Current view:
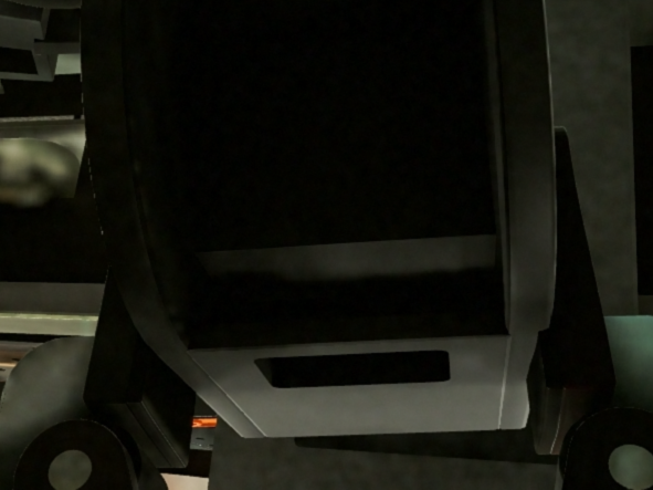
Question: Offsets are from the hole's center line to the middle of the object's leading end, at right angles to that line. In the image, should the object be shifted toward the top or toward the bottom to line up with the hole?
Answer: Toward the top
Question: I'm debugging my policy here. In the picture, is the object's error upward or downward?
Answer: Downward
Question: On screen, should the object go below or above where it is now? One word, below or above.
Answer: above
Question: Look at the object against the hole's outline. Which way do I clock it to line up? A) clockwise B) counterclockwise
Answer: A
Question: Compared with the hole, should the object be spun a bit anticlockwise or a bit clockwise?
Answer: clockwise
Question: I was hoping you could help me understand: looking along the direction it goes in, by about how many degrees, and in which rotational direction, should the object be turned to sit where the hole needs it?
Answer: 7° clockwise
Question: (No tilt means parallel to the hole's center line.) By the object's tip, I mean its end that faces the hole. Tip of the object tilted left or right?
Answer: Left
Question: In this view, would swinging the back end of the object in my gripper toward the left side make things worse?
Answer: No
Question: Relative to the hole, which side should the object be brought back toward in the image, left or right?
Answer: Right
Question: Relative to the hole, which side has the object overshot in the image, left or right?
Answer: Left
